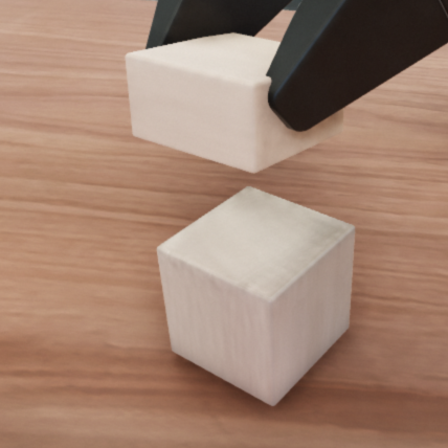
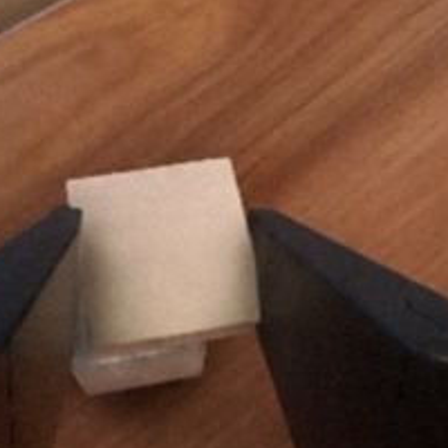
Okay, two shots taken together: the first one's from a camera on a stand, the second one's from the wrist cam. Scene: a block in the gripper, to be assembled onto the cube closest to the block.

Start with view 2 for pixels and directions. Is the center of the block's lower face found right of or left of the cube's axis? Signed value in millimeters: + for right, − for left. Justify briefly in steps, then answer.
Leading end at (157, 268), cube at (127, 290)
Gap along the axis ≈ 19.3 mm
Pushed straight on, it lands at (157, 300)
Its miss has a component of 28.7 px right
Scale that way ≈ 4.69 px/mm
Offset = 28.7 / 4.69 = 6.1 mm
=> 6.1
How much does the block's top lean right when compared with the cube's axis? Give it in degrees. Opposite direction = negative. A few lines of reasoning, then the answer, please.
Leading end at (157, 268)
10 mm back along its center line: (161, 255)
If it were straight, that would be at (156, 248)
The difference has a component of 4.2 px right
At about 5.84 px/mm, that's 4.2 / 5.84 = 0.7 mm
Its top leans asin(0.7 / 10) = 4° that way, so its leading end points left
=> 4
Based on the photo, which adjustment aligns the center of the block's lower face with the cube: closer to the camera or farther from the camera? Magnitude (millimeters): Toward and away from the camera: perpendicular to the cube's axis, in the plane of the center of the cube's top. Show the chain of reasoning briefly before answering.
View 2: leading end at (157, 268), cube at (127, 290)
View 1: leading end at (241, 135), cube at (258, 235)
Let g be the gap along the axis, d the offset away from view 2's camera, and s the offset to the right in view 2
s ≈ 6.1 mm
In view 2 it looks 3.2 mm out along the axis: 0.31 g + 0.95 d - 0.07 s = 3.2
In view 1 it looks 19.3 mm out along the axis: 0.81 g - 0.41 d + 0.42 s = 19.3
Solving: g = 19.4 mm, d = -2.5 mm
=> Farther, 2.5 mm
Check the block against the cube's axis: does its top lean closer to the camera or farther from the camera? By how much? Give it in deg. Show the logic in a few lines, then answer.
Leading end at (157, 268)
10 mm back along its center line: (161, 255)
If it were straight, that would be at (156, 248)
The difference has a component of 7.0 px closer to the camera
At about 5.49 px/mm, that's 7.0 / 5.49 = 1.3 mm
Its top leans asin(1.3 / 10) = 7° that way, so its leading end points farther from the camera
=> Closer, 7 degrees
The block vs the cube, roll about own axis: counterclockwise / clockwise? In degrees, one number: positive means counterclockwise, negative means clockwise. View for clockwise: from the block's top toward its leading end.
1
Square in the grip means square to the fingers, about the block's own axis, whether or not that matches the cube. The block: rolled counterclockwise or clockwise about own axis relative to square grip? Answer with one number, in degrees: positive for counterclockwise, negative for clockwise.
10
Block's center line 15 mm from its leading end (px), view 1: (239, 56)
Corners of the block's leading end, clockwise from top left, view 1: (130, 137), (230, 103), (344, 133), (254, 175)
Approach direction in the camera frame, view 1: [-0.04, 0.81, 0.59]
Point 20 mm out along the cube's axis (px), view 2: (123, 256)
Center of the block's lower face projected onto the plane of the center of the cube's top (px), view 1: (246, 218)
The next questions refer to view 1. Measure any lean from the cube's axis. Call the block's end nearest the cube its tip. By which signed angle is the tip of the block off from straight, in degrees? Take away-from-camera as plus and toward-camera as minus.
-8°
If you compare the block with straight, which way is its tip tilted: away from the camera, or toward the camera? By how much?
Toward the camera, 8 degrees
